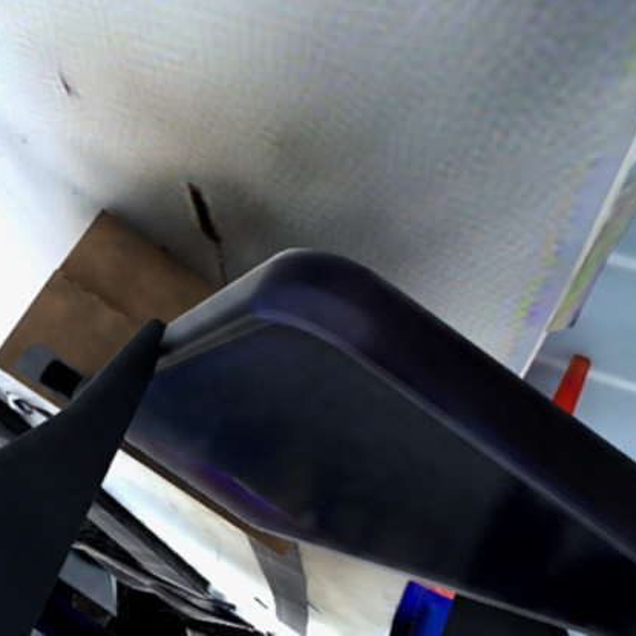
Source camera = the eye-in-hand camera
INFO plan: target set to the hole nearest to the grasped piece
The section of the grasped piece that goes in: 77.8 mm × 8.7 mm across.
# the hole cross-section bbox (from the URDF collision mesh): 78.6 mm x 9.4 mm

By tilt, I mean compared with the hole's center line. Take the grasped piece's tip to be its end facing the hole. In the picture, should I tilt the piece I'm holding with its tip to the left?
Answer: No
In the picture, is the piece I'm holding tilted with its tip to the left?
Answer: Yes
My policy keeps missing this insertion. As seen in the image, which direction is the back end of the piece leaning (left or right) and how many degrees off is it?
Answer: Right, 5.6 degrees
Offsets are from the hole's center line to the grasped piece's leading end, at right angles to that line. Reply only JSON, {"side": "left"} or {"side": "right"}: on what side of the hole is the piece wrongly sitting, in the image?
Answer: {"side": "right"}
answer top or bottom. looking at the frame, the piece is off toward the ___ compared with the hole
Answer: bottom
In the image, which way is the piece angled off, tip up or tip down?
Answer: Tip down
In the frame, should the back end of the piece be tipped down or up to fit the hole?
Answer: down
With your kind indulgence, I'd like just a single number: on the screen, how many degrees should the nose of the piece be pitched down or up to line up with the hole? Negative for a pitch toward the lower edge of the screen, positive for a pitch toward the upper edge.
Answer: +11.3°
